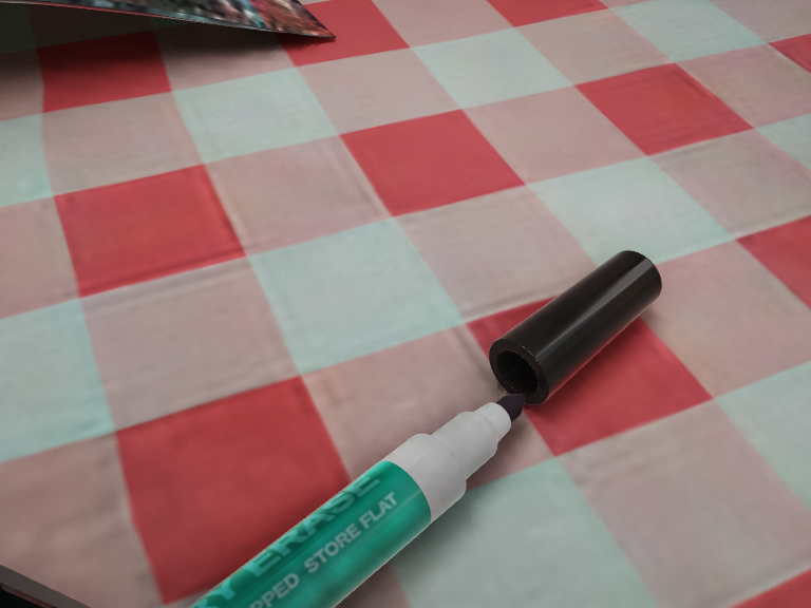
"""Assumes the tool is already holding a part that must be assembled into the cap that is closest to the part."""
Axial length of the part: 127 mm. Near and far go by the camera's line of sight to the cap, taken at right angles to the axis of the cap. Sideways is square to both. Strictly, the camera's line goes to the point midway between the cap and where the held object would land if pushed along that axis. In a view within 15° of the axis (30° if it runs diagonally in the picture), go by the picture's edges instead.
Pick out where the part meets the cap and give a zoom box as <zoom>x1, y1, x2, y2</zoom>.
<zoom>430, 350, 600, 520</zoom>
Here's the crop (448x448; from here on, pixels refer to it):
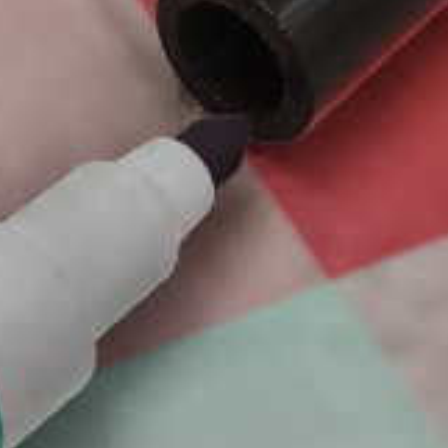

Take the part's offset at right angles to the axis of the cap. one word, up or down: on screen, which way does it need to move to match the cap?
up

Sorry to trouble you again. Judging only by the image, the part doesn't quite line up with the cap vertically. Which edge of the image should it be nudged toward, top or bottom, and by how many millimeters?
Top, 4.5 mm

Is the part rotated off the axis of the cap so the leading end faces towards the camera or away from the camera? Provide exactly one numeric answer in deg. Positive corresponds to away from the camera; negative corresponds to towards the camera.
+4
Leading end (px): (247, 120)
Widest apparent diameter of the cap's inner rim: 138 px
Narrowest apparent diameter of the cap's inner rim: 76 px
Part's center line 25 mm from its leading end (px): (34, 293)
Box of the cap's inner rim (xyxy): [178, 1, 283, 117]
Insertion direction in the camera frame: [0.71, -0.48, 0.51]
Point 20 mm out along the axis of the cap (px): (59, 198)
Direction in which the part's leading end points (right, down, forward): [0.70, -0.44, 0.56]
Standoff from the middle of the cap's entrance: 2.6 mm
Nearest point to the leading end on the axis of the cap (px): (209, 77)
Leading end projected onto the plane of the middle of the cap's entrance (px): (268, 103)
